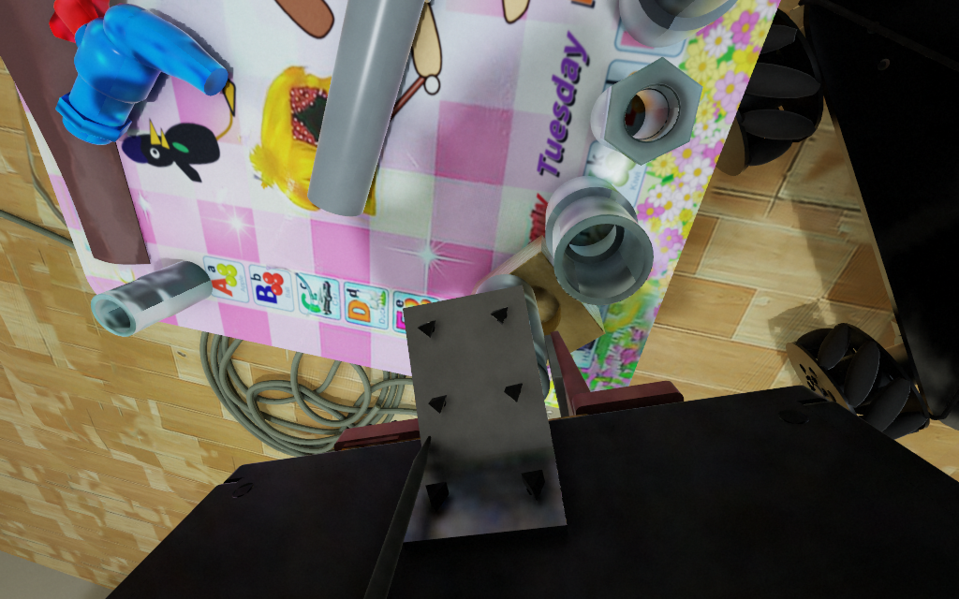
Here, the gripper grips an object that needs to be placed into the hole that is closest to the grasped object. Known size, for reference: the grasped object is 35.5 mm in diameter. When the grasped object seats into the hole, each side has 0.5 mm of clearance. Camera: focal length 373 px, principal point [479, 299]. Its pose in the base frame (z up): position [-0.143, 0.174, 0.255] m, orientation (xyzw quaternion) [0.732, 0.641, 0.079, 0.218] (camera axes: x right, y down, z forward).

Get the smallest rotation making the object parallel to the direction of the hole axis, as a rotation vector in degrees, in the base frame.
[7, -4, 0]

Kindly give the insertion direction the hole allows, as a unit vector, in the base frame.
[0.00, 0.00, -1.00]

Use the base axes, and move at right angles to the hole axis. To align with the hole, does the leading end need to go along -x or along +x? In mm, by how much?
10.1 mm +x

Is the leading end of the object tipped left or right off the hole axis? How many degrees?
8° left

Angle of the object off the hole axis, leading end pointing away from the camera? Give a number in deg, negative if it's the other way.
-2

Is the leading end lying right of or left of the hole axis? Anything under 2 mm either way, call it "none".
left

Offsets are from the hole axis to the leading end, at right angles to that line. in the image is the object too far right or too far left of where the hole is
too far left

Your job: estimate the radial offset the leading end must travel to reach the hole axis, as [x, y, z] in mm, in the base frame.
[10.1, 13.2, 0.0]

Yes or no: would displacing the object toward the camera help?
No

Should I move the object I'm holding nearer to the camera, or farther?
I should move it farther.

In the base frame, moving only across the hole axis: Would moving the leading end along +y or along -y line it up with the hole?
+y
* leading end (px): [504, 302]
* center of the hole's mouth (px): [529, 313]
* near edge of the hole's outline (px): [534, 285]
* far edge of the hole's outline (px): [524, 339]
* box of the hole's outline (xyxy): [498, 285, 561, 340]
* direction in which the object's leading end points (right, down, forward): [0.03, -0.46, 0.89]
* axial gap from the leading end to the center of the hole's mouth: 3.1 mm
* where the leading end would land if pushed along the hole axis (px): [505, 300]
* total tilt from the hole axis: 8°
